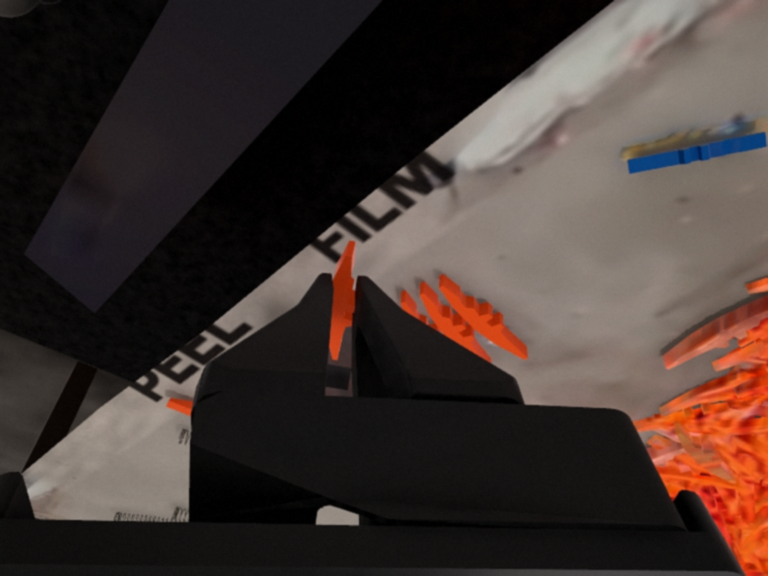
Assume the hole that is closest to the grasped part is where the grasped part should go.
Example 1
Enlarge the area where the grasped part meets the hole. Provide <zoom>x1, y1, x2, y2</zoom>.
<zoom>220, 280, 420, 480</zoom>
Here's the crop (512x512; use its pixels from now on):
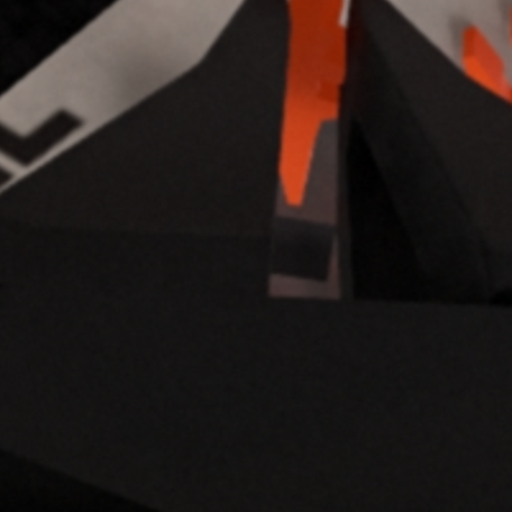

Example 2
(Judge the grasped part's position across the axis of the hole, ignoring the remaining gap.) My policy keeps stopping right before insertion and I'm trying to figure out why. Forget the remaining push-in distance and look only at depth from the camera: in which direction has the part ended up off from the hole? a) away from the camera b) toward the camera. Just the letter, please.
b

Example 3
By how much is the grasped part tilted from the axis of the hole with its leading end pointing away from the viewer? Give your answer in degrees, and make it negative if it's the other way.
+4.0

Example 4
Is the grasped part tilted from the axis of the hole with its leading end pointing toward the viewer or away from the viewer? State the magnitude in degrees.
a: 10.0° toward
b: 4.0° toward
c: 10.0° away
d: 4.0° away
d

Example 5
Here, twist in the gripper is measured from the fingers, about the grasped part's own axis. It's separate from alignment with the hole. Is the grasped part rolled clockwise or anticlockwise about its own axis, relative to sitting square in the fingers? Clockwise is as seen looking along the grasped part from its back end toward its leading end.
Clockwise

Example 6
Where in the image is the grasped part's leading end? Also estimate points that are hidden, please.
[297, 185]

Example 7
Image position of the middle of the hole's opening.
[284, 245]

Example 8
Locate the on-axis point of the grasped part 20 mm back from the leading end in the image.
[313, 88]

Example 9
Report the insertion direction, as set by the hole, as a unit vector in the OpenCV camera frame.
[-0.15, 0.67, 0.73]

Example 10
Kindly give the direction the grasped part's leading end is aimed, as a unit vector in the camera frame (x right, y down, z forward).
[-0.15, 0.62, 0.77]

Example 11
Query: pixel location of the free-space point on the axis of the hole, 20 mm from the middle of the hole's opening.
[300, 150]

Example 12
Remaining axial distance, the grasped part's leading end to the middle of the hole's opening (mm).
16 mm

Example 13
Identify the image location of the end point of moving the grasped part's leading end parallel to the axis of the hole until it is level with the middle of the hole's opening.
[284, 259]
